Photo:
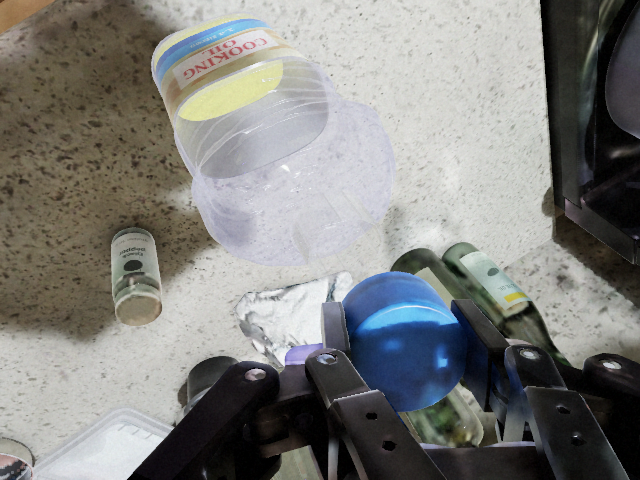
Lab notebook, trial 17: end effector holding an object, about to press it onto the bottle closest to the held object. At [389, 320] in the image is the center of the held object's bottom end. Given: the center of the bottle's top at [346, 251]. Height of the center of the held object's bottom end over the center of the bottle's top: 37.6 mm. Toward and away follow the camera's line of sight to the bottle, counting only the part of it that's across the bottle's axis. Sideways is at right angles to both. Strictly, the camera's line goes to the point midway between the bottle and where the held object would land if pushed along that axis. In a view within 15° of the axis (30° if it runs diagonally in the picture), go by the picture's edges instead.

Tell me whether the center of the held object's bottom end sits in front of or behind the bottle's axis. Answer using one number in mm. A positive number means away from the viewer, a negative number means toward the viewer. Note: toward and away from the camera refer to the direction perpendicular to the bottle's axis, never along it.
5
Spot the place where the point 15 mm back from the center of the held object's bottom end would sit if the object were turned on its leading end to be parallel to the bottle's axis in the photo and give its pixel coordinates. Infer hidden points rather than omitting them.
[408, 350]
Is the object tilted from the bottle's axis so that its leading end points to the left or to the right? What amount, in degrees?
5° right
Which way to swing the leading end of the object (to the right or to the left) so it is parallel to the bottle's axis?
Left
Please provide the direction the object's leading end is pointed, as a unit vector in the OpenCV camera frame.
[-0.07, -0.33, 0.94]
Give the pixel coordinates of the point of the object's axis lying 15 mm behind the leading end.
[398, 342]
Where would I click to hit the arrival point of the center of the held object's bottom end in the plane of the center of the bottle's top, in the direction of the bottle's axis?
[349, 259]
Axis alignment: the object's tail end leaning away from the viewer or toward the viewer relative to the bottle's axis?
Toward
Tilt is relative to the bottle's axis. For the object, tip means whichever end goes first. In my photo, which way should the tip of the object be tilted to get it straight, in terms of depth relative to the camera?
Toward the camera
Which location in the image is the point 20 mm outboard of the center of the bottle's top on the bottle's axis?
[366, 282]
